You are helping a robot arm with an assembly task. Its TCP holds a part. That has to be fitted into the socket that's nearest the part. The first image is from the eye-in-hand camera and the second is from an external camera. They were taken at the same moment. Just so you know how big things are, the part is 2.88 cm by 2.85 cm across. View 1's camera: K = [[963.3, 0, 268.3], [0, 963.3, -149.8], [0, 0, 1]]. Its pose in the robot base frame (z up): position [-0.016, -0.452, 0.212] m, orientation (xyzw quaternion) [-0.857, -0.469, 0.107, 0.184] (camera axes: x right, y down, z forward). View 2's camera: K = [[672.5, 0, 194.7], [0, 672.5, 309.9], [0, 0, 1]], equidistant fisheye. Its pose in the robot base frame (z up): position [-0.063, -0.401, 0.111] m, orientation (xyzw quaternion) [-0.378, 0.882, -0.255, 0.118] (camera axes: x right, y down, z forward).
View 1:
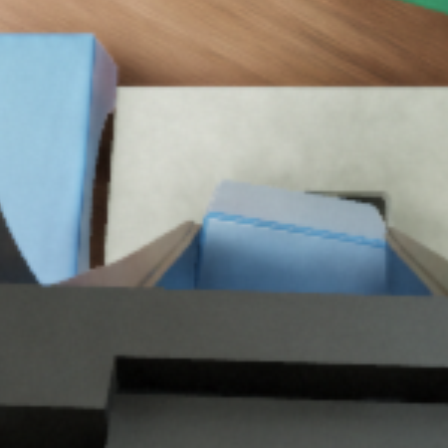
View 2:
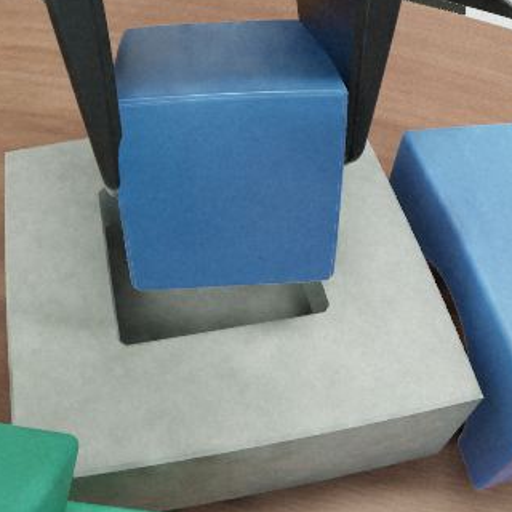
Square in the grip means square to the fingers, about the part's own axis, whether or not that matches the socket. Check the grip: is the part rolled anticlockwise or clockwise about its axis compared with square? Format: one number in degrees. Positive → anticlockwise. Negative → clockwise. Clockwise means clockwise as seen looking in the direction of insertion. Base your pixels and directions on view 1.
-8

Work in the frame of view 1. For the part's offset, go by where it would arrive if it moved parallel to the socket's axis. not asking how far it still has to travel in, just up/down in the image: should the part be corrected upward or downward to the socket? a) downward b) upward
a

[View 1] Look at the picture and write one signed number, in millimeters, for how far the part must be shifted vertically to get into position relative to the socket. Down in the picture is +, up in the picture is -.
+2.0 mm

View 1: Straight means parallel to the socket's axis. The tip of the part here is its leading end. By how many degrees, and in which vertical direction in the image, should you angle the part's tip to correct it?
15° down

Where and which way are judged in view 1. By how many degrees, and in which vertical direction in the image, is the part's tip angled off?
15° up

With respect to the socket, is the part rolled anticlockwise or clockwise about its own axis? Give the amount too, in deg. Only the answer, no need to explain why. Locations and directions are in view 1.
9° clockwise

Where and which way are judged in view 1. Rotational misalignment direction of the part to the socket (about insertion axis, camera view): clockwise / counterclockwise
clockwise

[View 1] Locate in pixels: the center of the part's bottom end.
[285, 275]

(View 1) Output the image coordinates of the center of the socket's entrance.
[302, 287]

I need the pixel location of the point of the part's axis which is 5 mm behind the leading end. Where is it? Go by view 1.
[285, 283]

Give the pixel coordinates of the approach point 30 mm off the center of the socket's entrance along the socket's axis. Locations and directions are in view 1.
[306, 287]

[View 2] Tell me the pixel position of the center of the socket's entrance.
[206, 244]

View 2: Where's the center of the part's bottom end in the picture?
[228, 229]

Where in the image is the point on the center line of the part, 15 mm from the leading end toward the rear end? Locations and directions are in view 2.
[225, 145]

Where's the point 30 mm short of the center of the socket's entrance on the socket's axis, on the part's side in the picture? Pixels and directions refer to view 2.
[206, 102]

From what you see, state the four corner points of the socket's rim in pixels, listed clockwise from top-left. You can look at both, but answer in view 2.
[97, 188], [278, 162], [331, 311], [118, 346]

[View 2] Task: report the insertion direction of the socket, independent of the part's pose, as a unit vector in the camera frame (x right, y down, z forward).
[0.02, 0.54, 0.84]

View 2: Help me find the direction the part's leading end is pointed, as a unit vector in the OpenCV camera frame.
[0.06, 0.74, 0.67]

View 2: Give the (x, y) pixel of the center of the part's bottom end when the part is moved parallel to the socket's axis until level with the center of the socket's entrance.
[227, 251]

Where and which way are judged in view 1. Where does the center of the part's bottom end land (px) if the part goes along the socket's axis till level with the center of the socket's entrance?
[285, 275]

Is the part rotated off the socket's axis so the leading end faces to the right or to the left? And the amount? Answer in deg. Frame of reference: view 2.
3° right

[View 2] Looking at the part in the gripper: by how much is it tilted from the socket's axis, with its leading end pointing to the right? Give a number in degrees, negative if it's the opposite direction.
3
